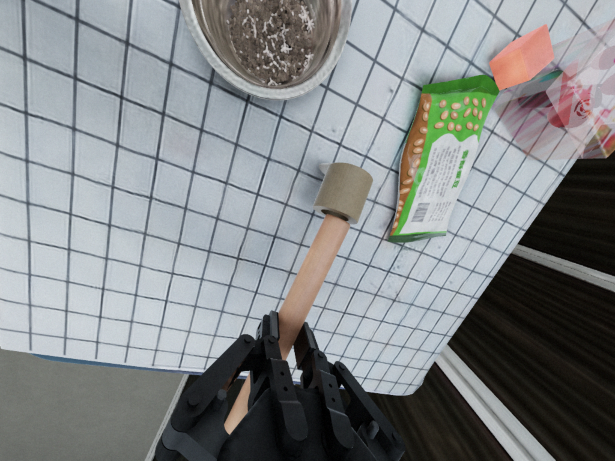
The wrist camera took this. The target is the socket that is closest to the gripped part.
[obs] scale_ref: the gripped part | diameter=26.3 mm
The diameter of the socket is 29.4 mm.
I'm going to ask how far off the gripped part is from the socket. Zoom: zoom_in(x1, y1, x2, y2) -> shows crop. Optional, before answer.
zoom_in(260, 200, 410, 350)
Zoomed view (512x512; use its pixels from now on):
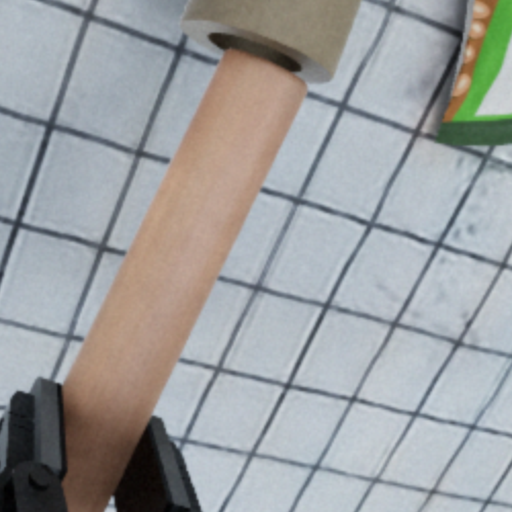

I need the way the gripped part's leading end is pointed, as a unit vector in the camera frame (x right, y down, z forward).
[0.44, -0.90, 0.01]

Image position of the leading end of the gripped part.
(267, 66)

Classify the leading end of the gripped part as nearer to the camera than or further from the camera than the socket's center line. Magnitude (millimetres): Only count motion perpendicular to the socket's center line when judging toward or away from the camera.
Unclear from this view: probably between 13.0 mm nearer and 0.0 mm. I'd look again from closer, or from another side.

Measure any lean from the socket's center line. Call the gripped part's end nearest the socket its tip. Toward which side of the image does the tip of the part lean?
Right

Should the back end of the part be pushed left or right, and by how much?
Right, 5°

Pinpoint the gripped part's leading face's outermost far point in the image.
(265, 71)

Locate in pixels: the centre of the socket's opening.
(254, 53)

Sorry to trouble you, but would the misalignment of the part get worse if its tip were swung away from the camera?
No

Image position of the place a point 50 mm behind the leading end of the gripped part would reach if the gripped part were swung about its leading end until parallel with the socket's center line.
(205, 231)

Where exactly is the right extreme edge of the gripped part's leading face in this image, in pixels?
(309, 85)

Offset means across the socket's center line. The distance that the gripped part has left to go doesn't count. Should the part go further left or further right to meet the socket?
left

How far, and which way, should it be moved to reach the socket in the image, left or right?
5.1 mm left

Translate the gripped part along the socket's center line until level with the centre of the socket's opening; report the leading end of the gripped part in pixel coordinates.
(271, 55)

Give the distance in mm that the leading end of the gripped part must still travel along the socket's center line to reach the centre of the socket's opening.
3.3 mm

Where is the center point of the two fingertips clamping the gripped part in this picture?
(87, 439)

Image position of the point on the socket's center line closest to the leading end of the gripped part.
(250, 63)

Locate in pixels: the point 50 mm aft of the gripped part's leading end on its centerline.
(191, 223)
